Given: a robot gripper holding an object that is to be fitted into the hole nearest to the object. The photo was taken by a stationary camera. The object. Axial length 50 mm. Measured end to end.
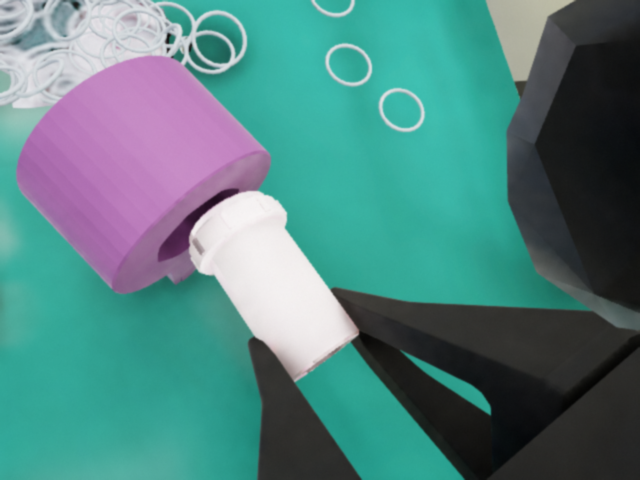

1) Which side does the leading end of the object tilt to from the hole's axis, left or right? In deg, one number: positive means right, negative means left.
+9

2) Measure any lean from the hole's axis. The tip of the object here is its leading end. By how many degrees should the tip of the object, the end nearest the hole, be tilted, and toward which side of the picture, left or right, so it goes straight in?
9° to the left

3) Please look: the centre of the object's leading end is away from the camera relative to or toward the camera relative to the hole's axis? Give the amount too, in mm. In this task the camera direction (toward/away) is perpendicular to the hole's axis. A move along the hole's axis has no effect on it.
1.5 mm away

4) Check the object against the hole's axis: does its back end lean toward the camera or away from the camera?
toward

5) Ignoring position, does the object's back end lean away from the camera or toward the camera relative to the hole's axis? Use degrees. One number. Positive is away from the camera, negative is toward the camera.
-12

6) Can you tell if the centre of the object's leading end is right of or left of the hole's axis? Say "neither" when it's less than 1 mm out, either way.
right

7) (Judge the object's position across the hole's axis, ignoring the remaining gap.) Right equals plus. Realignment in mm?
-7.2 mm

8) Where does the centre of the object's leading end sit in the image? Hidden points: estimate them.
[227, 219]

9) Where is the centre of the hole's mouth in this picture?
[199, 224]

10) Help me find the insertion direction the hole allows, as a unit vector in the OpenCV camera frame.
[-0.70, -0.72, 0.04]

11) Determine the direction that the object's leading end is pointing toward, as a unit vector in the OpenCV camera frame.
[-0.58, -0.77, 0.26]

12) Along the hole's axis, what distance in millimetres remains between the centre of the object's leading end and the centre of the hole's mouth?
4.1 mm

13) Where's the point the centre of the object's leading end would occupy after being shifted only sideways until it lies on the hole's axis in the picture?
[208, 234]

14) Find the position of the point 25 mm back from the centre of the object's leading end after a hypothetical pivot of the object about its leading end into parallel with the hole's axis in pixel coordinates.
[284, 278]

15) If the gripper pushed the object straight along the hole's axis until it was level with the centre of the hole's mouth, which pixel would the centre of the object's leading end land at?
[218, 209]
